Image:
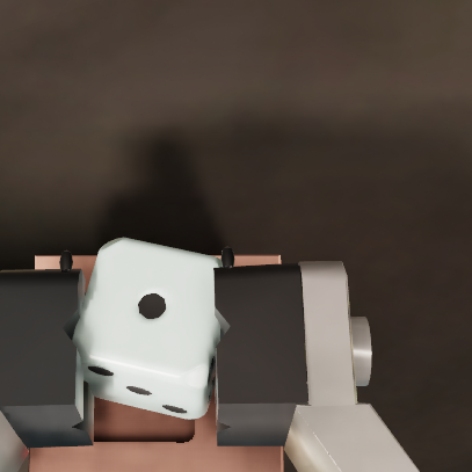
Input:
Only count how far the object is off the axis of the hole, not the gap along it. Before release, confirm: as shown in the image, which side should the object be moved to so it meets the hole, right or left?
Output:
Left
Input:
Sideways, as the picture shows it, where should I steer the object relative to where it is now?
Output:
Further left
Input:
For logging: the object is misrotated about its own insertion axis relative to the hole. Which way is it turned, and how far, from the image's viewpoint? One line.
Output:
clockwise 14 degrees
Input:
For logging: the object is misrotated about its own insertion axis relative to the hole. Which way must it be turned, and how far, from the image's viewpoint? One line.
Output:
counterclockwise 14 degrees
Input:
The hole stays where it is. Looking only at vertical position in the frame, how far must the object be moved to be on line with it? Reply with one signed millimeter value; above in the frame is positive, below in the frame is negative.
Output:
-1.9 mm
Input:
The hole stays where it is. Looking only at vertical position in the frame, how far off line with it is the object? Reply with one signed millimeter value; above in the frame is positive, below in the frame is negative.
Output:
+1.9 mm
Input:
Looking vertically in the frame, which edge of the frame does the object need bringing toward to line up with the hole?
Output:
The bottom edge
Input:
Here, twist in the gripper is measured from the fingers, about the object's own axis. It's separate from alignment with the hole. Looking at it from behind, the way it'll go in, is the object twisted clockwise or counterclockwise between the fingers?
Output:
clockwise
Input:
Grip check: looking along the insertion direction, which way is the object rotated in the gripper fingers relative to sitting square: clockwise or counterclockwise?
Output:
Clockwise
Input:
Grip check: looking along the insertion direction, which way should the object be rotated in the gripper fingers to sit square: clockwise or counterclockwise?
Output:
Counterclockwise
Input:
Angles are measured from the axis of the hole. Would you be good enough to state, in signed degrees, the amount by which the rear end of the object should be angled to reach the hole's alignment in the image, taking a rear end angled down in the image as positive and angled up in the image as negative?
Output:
+9°
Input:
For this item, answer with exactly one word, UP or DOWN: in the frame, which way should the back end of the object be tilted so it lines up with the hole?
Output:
DOWN
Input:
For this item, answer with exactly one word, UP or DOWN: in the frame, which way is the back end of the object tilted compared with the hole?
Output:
UP
